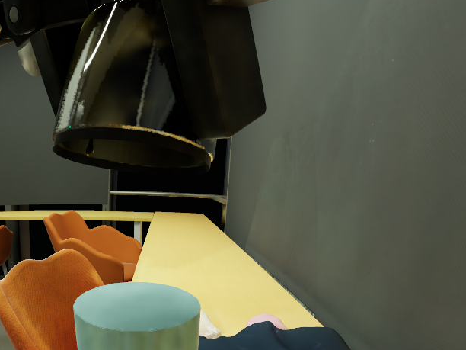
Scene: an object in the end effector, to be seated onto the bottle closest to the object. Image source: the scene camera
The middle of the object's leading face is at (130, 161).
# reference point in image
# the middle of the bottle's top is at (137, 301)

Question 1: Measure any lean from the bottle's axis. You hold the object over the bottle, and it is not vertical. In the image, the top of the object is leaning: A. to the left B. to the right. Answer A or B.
B

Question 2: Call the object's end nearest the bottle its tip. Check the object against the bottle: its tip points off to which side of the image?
Left

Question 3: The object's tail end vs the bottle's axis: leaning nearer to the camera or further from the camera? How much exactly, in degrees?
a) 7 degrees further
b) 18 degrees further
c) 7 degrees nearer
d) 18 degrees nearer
a

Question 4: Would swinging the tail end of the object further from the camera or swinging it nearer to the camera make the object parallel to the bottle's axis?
nearer

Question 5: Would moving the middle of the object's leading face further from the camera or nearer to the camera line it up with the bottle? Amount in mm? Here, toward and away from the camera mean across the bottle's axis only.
further, 0.7 mm
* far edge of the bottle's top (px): (136, 281)
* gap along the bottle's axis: 33.8 mm
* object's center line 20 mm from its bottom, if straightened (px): (137, 78)
